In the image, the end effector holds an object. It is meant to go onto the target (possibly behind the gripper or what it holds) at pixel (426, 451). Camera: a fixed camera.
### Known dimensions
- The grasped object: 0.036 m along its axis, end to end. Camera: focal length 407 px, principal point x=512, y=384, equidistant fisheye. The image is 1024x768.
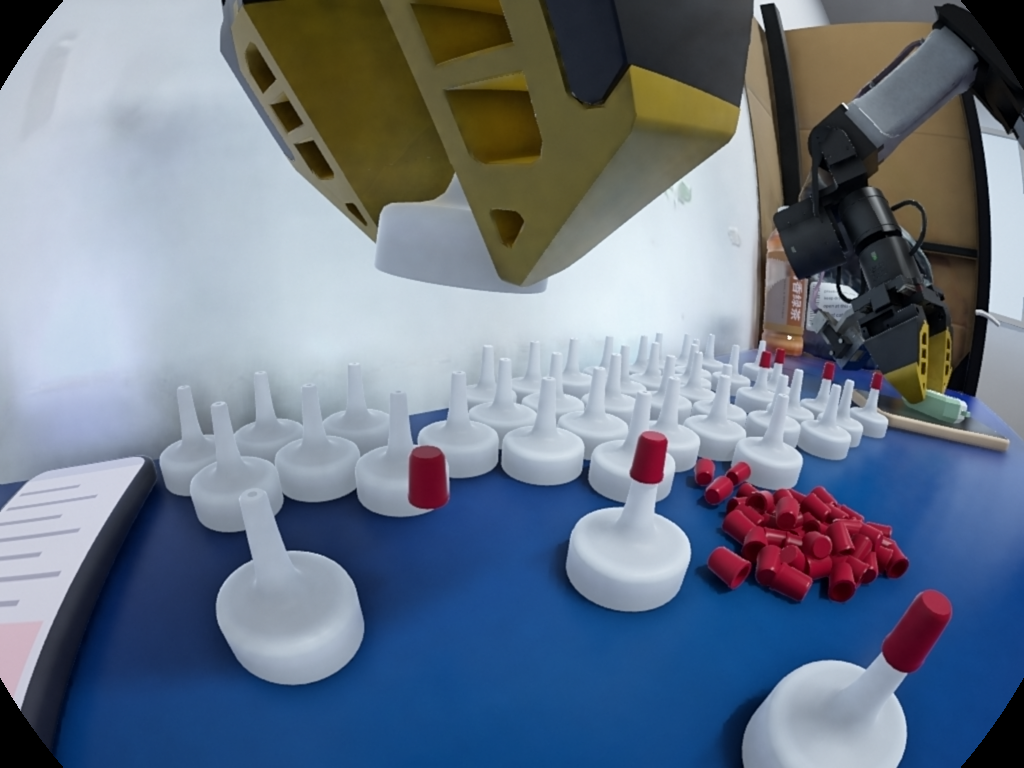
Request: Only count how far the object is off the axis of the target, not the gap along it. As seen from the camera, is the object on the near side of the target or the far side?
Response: far
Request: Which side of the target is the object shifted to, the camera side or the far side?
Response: The far side, 5.3 mm.
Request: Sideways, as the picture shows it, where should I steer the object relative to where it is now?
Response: Further left
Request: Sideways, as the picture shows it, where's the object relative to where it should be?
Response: Too far right
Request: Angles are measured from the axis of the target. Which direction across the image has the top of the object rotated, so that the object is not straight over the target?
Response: Right
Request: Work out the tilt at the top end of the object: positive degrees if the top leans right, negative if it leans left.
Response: +6°
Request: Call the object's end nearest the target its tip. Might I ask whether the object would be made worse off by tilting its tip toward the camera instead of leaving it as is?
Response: No
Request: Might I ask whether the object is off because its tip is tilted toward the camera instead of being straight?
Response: No
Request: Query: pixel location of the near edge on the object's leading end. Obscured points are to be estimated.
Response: x=462, y=288
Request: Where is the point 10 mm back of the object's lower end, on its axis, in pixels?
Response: x=469, y=221
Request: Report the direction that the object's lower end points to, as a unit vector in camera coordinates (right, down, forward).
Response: [-0.18, 0.92, 0.36]
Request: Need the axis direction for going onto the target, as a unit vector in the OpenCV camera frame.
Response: [-0.05, 0.96, 0.27]
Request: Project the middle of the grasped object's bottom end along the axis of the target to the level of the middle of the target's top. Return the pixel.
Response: x=457, y=440
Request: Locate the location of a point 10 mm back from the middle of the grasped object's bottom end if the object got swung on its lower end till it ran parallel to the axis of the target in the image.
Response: x=462, y=221
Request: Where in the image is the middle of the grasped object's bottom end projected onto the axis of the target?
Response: x=426, y=274
